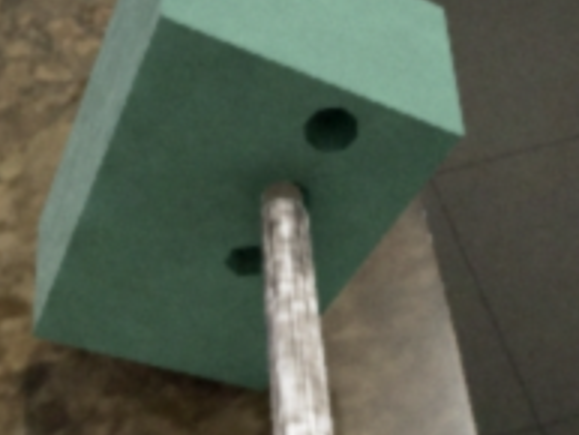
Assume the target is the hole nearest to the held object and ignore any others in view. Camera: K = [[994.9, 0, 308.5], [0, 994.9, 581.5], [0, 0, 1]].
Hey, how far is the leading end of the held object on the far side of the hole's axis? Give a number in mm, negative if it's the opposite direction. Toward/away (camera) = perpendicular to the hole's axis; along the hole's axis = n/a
-6.8

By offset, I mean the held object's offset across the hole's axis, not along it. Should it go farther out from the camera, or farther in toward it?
Farther out from the camera, 6.8 mm.

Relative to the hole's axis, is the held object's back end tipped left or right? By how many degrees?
1° right

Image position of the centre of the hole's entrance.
(286,201)

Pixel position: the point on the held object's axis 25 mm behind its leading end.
(289,285)

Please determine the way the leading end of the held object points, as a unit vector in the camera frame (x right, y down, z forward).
[-0.08, -0.91, 0.40]

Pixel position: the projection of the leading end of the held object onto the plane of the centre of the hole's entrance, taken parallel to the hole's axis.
(280,177)
